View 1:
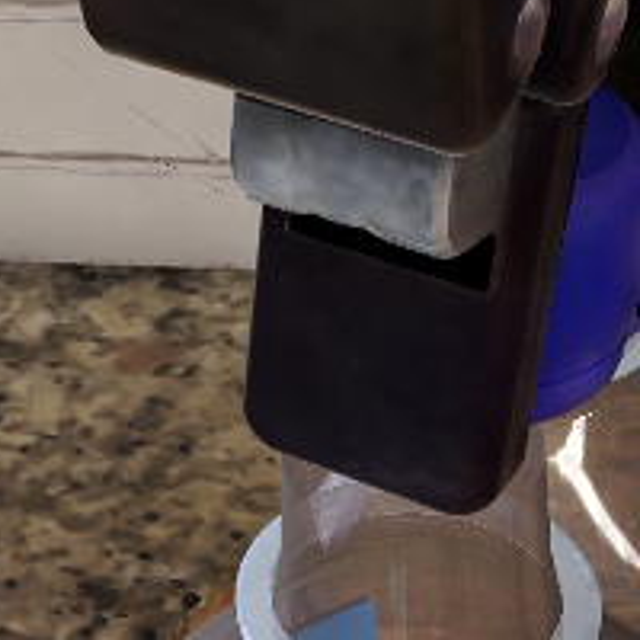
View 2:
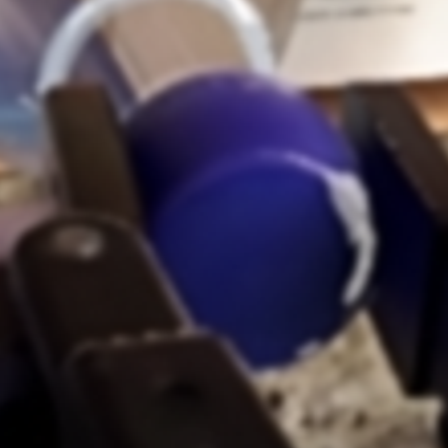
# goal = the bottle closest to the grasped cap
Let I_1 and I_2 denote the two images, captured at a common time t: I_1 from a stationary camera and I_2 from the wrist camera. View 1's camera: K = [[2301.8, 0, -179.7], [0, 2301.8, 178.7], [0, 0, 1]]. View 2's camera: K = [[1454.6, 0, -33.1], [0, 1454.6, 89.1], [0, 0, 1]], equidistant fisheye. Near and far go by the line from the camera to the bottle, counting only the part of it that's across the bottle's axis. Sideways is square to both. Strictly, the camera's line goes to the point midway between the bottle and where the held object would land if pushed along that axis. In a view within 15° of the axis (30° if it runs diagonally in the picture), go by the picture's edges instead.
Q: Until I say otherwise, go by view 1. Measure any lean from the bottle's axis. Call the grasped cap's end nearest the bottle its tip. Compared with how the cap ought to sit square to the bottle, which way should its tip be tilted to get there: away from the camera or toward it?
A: Away from the camera
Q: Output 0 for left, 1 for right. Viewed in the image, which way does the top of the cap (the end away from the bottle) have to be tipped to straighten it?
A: 0
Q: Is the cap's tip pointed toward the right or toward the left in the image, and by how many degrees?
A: Toward the left, 7°
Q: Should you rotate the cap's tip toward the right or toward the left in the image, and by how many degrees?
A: Toward the right, 7°
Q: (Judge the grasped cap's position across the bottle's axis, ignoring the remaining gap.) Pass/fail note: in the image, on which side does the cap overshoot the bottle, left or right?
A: Right
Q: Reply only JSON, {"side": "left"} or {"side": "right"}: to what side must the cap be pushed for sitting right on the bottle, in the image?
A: {"side": "left"}
